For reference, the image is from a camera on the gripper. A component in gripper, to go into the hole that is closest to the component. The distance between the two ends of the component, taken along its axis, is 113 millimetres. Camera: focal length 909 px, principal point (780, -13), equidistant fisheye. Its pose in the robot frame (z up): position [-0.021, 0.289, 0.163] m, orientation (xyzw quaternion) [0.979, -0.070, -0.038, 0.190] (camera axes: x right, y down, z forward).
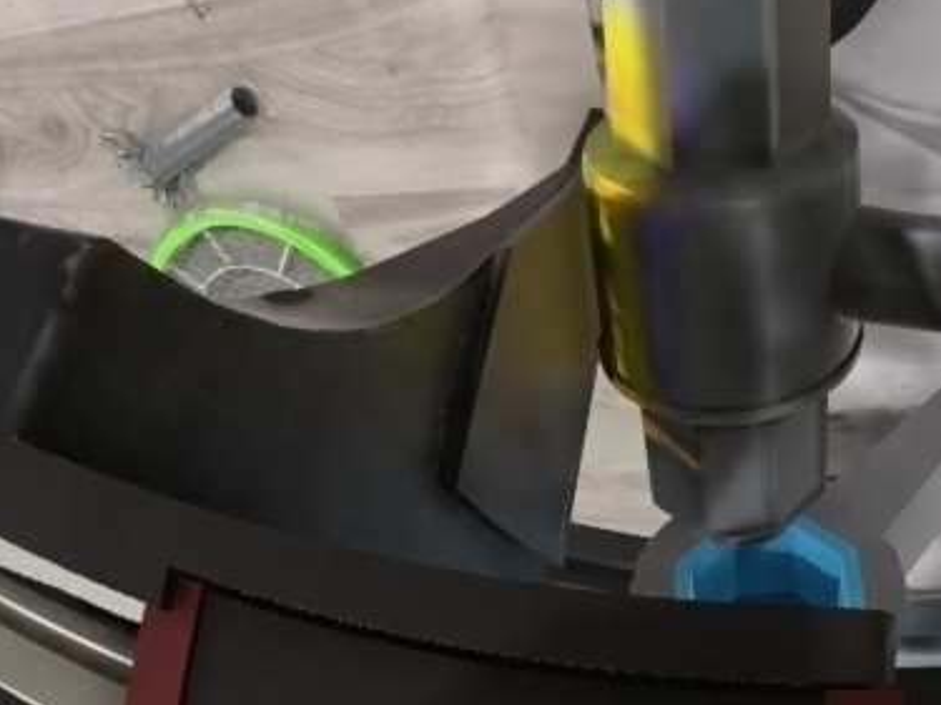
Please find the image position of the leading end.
(740, 504)
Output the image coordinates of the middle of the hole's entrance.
(768, 589)
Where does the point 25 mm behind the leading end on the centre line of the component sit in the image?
(735, 403)
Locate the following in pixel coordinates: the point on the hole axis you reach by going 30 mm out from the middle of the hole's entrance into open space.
(768, 509)
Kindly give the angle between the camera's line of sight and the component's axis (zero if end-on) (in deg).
44
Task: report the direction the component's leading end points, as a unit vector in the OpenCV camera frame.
[0.01, 0.97, 0.23]
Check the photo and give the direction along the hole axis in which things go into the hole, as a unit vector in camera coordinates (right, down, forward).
[-0.01, 0.93, 0.38]
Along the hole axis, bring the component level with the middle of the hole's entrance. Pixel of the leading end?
(743, 577)
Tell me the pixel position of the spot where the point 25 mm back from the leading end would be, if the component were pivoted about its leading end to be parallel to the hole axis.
(737, 419)
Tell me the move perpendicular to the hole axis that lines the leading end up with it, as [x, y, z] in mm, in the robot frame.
[5.2, -0.8, 2.8]
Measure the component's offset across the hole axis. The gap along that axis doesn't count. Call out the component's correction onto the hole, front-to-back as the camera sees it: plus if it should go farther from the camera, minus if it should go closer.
-3.2 mm
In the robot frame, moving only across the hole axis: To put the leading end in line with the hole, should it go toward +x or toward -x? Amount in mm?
5.2 mm +x
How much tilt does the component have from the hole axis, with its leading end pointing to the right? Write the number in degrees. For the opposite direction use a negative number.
+1
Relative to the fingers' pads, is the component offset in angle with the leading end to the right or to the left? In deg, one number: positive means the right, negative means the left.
+1
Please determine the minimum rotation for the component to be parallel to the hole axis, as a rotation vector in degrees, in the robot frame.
[8, -1, -2]
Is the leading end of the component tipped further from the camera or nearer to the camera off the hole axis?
nearer
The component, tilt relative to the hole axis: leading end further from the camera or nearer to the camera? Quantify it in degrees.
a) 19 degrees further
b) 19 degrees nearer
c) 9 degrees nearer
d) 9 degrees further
c
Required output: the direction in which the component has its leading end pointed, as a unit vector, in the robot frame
[-0.13, -0.98, 0.15]
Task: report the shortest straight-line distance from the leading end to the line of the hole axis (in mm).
6.0
